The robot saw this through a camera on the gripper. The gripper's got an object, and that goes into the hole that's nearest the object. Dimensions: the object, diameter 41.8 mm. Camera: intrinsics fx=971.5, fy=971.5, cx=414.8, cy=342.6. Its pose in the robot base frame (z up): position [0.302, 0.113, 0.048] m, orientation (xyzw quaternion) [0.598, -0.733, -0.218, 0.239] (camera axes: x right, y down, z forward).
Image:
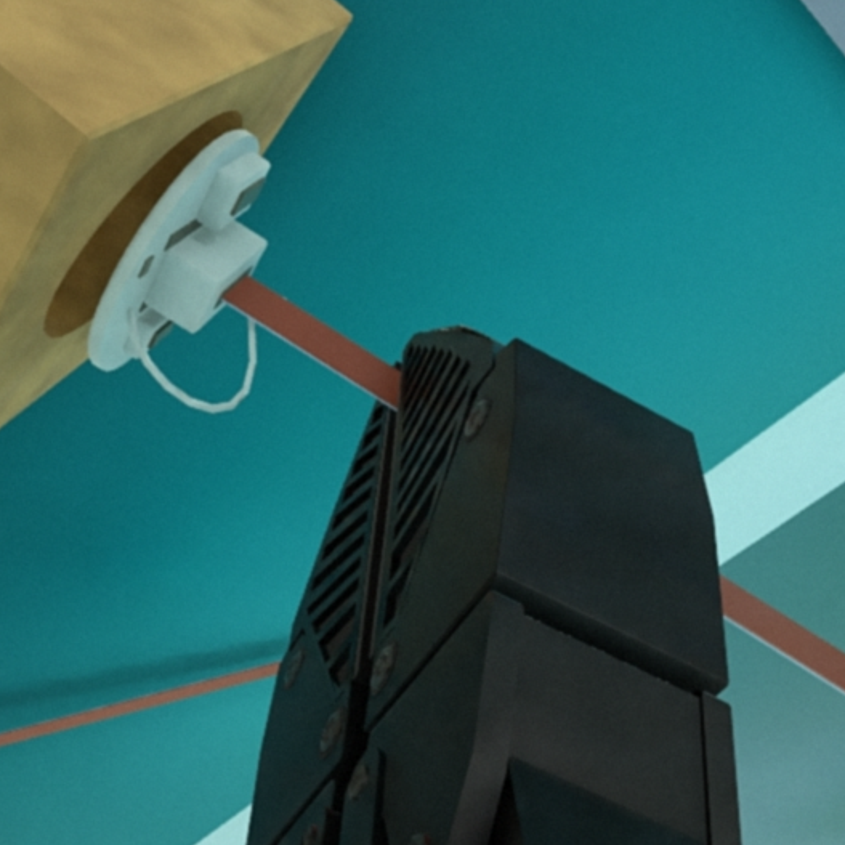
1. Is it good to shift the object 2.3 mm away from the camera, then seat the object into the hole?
Not yet. That move goes the wrong way. Tilt the object's back end 7° down in the image and 3° away from the camera, pivoting on its leading end. Move the object 2.3 mm towards the camera. Then guide it straight in.

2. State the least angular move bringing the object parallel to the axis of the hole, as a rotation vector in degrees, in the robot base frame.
[-3, -1, -7]

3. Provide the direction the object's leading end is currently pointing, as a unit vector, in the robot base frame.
[0.58, 0.72, -0.38]

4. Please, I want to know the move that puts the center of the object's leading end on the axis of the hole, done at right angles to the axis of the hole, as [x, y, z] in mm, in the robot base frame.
[1.5, -0.5, 1.6]
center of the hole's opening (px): (148, 225)
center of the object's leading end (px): (170, 246)
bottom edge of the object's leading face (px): (93, 363)
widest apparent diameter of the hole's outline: 294 px
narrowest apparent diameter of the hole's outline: 65 px
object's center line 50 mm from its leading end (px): (447, 422)
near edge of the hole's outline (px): (119, 202)
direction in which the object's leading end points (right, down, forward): [-0.84, -0.54, -0.03]
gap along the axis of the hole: 4.1 mm
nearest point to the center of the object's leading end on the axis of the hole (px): (169, 243)
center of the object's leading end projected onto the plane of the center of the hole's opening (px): (149, 229)
